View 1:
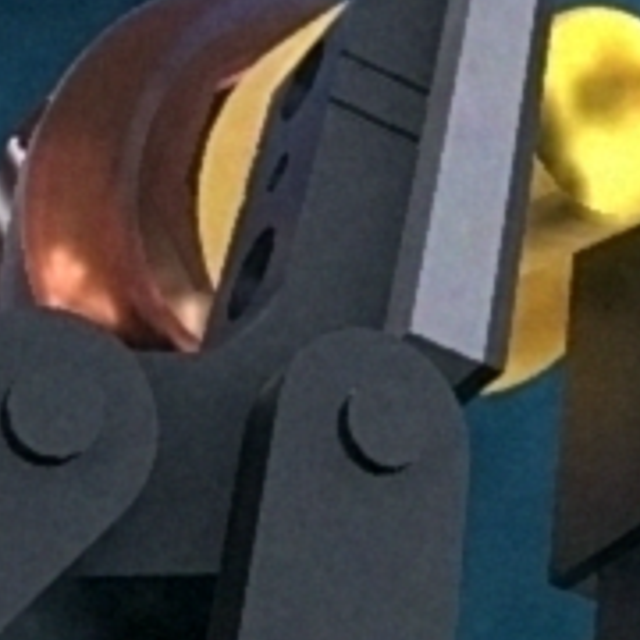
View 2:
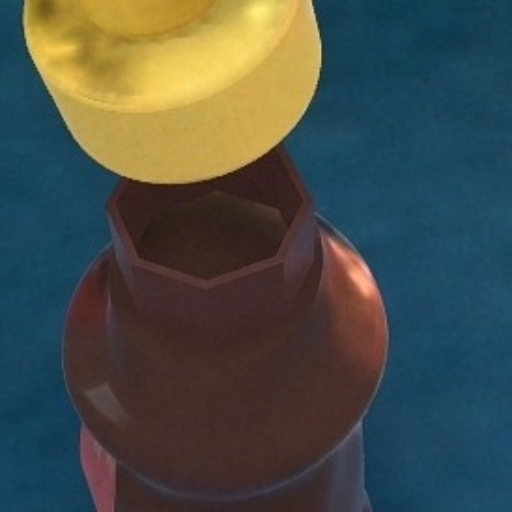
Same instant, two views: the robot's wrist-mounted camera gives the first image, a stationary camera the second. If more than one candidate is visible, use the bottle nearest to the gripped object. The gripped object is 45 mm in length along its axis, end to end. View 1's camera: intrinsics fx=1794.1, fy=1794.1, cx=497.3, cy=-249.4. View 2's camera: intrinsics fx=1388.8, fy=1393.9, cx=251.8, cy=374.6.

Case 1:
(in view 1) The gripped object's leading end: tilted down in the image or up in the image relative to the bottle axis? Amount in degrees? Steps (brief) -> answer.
Leading end at (374, 209)
30 mm back along its center line: (520, 149)
If it were straight, that would be at (469, 176)
The difference has a component of 29.4 px up in the image
At about 12.82 px/mm, that's 29.4 / 12.82 = 2.3 mm
Its rear end leans asin(2.3 / 30) = 4° that way, so its leading end points down in the image
=> down, 4 degrees
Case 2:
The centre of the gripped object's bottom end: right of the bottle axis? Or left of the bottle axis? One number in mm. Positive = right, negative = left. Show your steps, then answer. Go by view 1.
Leading end at (374, 209), bottle at (313, 171)
Gap along the axis ≈ 19.4 mm
Pushed straight on, it lands at (327, 225)
Its miss has a component of 16.0 px right
Scale that way ≈ 9.44 px/mm
Offset = 16.0 / 9.44 = 1.7 mm
=> +1.7
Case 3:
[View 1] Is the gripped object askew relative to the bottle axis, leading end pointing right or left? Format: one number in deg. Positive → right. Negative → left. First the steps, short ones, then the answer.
Leading end at (374, 209)
30 mm back along its center line: (520, 149)
If it were straight, that would be at (469, 176)
The difference has a component of 53.3 px right
At about 11.97 px/mm, that's 53.3 / 11.97 = 4.5 mm
Its rear end leans asin(4.5 / 30) = 9° that way, so its leading end points left
=> -9
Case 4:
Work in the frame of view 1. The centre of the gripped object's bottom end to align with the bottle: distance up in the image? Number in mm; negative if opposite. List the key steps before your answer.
Leading end at (374, 209), bottle at (313, 171)
Gap along the axis ≈ 19.4 mm
Pushed straight on, it lands at (327, 225)
Its miss has a component of 54.0 px down in the image
Scale that way ≈ 9.89 px/mm
Offset = 54.0 / 9.89 = 5.5 mm
=> +5.5
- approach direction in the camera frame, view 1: [-0.31, 0.32, 0.90]
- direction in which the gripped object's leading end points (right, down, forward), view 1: [-0.45, 0.37, 0.81]
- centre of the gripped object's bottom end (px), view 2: (192, 78)
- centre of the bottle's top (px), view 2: (209, 201)
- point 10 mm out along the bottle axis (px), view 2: (204, 156)
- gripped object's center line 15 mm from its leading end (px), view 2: (163, 1)
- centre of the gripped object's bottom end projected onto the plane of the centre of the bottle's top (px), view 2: (203, 170)
